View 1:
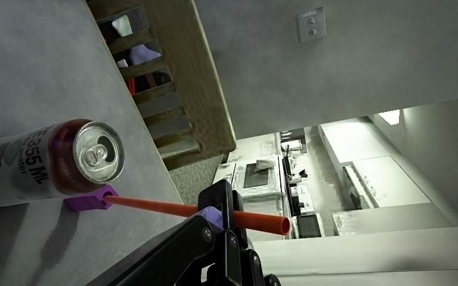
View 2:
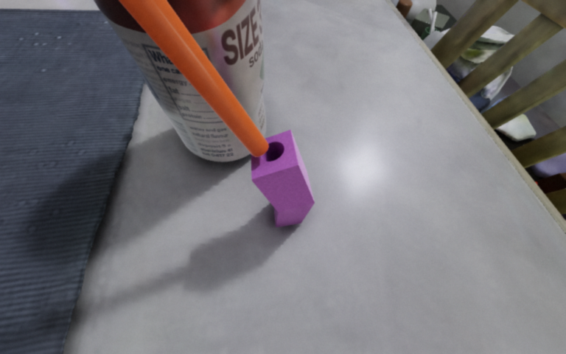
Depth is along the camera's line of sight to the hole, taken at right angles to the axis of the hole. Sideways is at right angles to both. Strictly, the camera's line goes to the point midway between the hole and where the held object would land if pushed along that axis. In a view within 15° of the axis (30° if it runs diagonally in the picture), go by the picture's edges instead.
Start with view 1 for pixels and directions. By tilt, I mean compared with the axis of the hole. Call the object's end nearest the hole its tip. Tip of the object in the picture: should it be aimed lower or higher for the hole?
lower
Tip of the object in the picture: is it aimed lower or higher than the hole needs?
higher
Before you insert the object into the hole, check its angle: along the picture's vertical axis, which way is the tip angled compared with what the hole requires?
Up
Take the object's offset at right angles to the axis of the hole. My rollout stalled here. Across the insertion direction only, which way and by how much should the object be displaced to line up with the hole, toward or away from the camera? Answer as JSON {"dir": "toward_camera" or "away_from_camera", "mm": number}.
{"dir": "away_from_camera", "mm": 2.1}
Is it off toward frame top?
No
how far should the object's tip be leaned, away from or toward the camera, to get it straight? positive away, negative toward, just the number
-5°
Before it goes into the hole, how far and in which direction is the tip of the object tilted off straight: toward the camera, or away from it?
5° away from the camera
